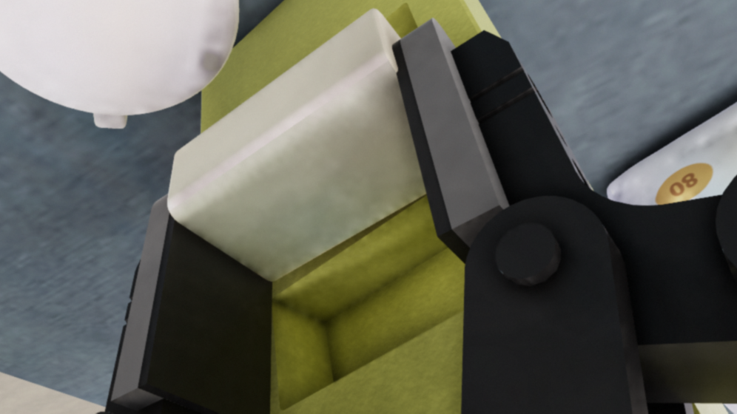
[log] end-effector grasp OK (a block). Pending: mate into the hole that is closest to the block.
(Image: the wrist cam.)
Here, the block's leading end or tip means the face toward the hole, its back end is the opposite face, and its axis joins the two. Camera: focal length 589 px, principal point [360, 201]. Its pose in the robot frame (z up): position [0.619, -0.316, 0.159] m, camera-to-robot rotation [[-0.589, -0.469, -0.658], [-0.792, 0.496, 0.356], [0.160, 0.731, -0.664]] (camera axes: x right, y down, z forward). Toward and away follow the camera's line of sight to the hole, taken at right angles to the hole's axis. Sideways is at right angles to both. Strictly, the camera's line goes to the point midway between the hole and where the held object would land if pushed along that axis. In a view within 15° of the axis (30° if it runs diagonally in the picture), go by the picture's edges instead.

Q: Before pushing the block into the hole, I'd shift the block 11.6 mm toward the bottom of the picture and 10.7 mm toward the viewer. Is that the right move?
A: Not yet. Swing the block's back end 6 degrees toward the bottom of the picture, pivoting on its leading end. Then make that move, and guide it straight in.
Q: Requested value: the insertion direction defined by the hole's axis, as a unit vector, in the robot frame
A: [-1.00, -0.06, 0.00]
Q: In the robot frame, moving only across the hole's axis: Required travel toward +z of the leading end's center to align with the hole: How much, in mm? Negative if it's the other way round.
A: 15.3
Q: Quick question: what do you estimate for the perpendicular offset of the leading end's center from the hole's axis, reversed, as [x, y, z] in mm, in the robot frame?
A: [-0.2, 3.5, 15.3]
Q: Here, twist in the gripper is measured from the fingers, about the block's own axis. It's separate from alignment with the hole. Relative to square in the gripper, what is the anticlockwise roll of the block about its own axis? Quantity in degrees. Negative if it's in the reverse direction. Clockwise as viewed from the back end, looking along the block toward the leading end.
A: 2
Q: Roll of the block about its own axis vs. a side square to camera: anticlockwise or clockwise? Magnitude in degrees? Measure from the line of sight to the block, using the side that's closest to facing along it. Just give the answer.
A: Clockwise, 26 degrees
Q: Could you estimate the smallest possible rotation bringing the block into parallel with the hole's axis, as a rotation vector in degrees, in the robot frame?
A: [0, -4, 5]
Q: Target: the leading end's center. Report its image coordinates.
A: [364, 199]
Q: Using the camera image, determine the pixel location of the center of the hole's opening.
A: [376, 289]
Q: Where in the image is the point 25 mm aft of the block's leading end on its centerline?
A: [266, 109]
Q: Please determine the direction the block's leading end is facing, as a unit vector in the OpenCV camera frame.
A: [0.58, 0.53, 0.62]
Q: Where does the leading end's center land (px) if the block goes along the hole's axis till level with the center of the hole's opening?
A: [376, 207]
